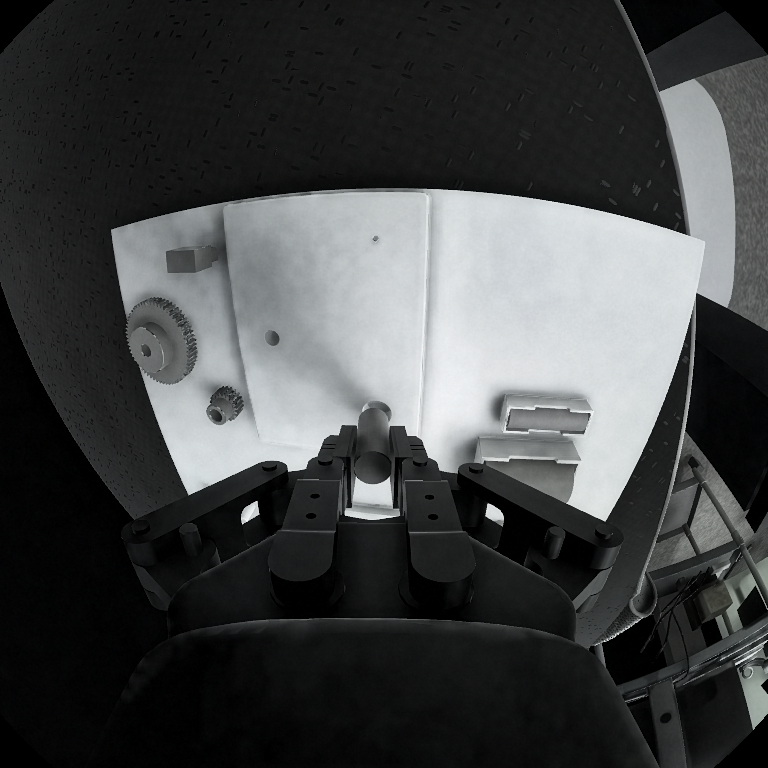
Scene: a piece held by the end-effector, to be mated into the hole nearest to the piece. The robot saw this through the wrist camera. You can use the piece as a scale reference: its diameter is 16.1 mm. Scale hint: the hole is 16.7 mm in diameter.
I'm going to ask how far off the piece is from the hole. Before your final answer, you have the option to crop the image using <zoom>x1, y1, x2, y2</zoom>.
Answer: <zoom>300, 360, 480, 540</zoom>
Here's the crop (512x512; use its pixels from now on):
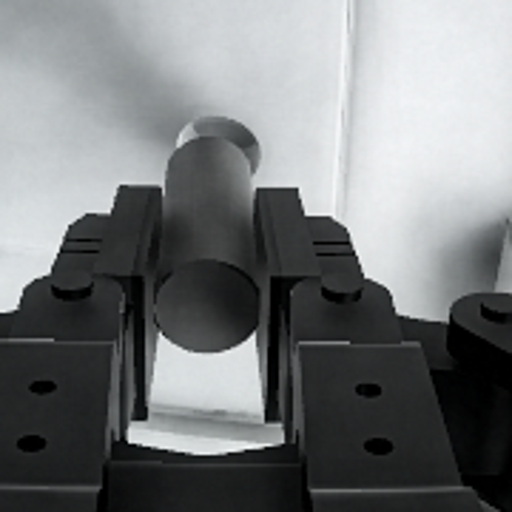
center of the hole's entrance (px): [218, 152]
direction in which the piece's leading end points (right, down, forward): [-0.02, -0.30, 0.95]
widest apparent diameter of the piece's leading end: 85 px
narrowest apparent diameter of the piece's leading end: 77 px
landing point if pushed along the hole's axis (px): [218, 140]

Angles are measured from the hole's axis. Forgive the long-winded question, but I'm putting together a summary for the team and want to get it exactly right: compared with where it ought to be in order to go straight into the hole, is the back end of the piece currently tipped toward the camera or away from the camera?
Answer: Toward

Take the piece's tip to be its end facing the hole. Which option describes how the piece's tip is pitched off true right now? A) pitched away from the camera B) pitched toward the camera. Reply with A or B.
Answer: A
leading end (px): [208, 174]
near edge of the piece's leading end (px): [218, 136]
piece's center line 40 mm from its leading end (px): [207, 278]

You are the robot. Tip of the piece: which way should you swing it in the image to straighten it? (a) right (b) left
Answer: a
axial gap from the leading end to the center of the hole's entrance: 12 mm

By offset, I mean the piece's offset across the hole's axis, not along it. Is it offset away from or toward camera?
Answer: Toward

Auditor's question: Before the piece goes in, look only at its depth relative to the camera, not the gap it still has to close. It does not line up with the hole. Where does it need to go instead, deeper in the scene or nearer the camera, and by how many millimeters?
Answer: Deeper in the scene, 3 mm
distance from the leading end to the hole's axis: 3 mm
